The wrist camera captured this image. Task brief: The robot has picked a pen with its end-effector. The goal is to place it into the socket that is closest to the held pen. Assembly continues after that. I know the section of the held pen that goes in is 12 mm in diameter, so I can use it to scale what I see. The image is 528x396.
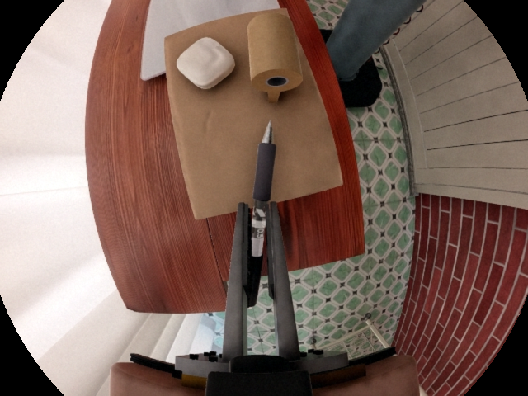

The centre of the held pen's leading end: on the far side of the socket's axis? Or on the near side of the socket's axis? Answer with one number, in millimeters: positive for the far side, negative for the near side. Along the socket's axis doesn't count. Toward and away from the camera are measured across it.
-2
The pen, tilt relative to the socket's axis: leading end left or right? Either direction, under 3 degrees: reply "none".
Right
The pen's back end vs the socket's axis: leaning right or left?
Left
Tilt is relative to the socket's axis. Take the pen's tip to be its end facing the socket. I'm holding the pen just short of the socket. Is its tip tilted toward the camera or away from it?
Toward the camera.
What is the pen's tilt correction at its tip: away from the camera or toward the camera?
The tip needs 3° away from the camera.
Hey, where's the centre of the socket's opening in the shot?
[277, 81]
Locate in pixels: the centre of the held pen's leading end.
[270, 120]
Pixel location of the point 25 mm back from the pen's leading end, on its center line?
[266, 157]
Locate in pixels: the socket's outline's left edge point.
[267, 82]
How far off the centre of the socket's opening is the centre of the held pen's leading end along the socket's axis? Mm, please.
29 mm
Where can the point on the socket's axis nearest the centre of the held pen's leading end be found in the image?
[280, 120]
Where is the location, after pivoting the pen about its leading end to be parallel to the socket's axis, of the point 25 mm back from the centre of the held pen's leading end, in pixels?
[273, 157]
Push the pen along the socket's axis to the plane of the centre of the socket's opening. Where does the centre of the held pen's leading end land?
[267, 81]
